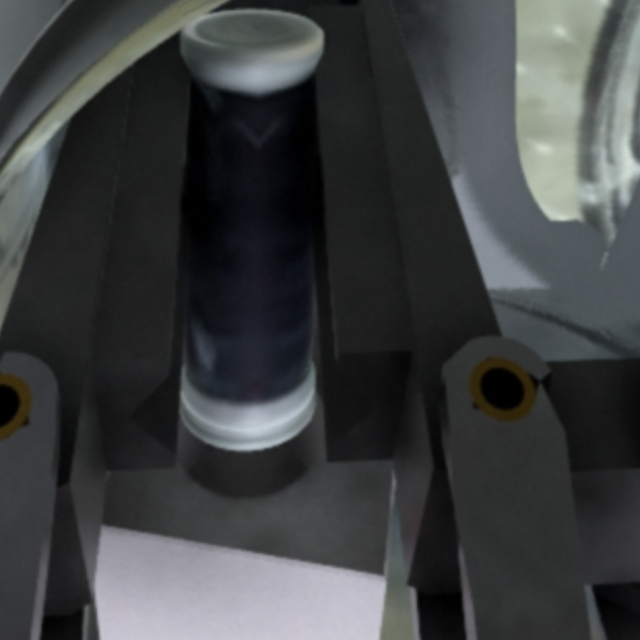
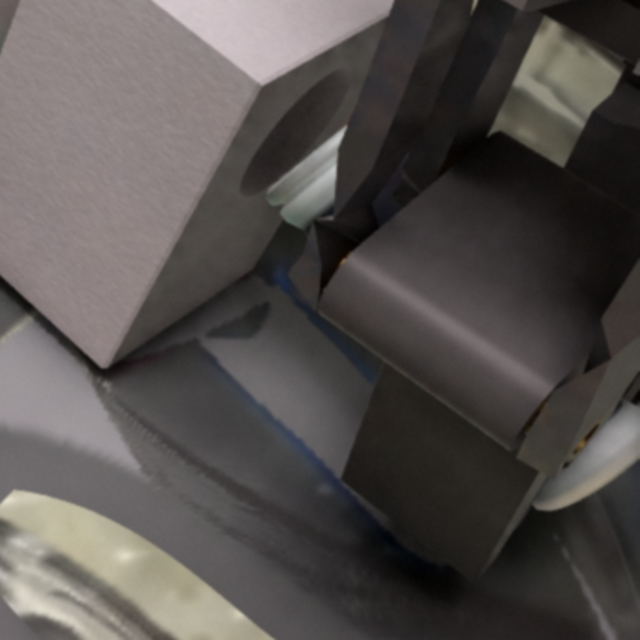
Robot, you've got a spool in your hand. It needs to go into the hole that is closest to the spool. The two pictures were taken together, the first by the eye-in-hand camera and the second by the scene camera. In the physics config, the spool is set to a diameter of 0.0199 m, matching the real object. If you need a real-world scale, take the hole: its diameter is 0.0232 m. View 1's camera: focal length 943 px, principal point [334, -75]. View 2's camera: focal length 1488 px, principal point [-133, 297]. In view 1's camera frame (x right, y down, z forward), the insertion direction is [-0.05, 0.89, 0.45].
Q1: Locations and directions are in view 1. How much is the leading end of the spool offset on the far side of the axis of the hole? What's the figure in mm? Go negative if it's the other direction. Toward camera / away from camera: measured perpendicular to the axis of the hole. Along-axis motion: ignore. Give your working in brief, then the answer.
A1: View 1: leading end at [248, 404], hole at [248, 421]
View 2: leading end at [318, 149], hole at [296, 133]
Let g be the gap along the axis, d the offset away from view 1's camera, and s the offset to the right in view 1
s ≈ -0.1 mm
In view 1 it looks 2.3 mm out along the axis: 0.58 g + 0.81 d = 2.3
In view 2 it looks 3.9 mm out along the axis: 0.97 g + 0.18 d - 0.17 s = 3.9
Solving: g = 4.0 mm, d = 0.0 mm
=> 0.0
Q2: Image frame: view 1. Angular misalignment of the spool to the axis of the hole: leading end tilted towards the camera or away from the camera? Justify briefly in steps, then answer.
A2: Leading end at [248, 404]
50 mm back along its center line: [251, 85]
If it were straight, that would be at [250, 138]
The difference has a component of 64.2 px away from the camera
At about 4.75 px/mm, that's 64.2 / 4.75 = 13.5 mm
Its back end leans asin(13.5 / 50) = 16° that way, so its leading end points towards the camera
=> Towards
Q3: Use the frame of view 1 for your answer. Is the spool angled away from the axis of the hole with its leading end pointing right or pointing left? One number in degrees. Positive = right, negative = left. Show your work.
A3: Leading end at [248, 404]
50 mm back along its center line: [251, 85]
If it were straight, that would be at [250, 138]
The difference has a component of 0.1 px right
At about 7.62 px/mm, that's 0.1 / 7.62 = 0.0 mm
Its back end leans asin(0.0 / 50) = 0° that way
=> 0
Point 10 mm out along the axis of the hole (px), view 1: [248, 376]
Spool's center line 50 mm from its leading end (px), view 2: [557, 422]
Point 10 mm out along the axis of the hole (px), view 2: [350, 176]
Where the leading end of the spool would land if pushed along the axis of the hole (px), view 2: [296, 132]
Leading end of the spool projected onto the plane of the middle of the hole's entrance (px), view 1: [247, 422]
